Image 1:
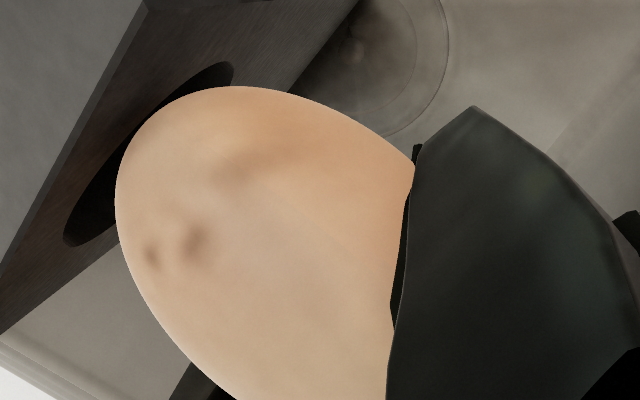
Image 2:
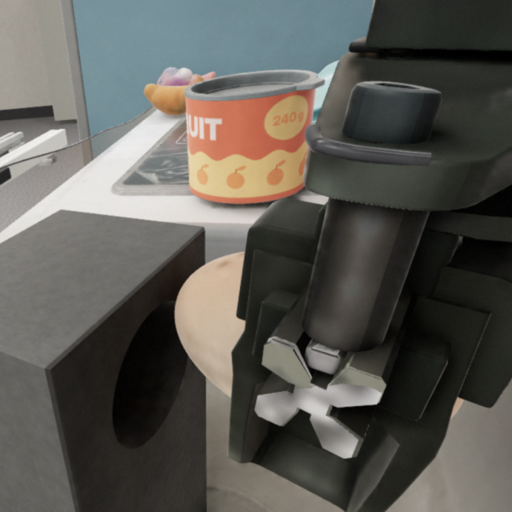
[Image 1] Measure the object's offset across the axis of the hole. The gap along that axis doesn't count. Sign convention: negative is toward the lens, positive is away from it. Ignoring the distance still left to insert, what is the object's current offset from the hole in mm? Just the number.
-20.1
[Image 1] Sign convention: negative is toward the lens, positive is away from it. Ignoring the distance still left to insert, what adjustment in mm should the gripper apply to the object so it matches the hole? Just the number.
20.1
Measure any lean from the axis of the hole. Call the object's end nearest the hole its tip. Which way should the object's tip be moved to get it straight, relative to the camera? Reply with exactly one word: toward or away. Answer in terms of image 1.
away
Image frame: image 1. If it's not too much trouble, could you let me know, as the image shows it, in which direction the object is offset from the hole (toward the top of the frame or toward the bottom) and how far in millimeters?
Toward the top of the frame, 2.3 mm
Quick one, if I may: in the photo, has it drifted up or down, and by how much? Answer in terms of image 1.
Up, 2.3 mm
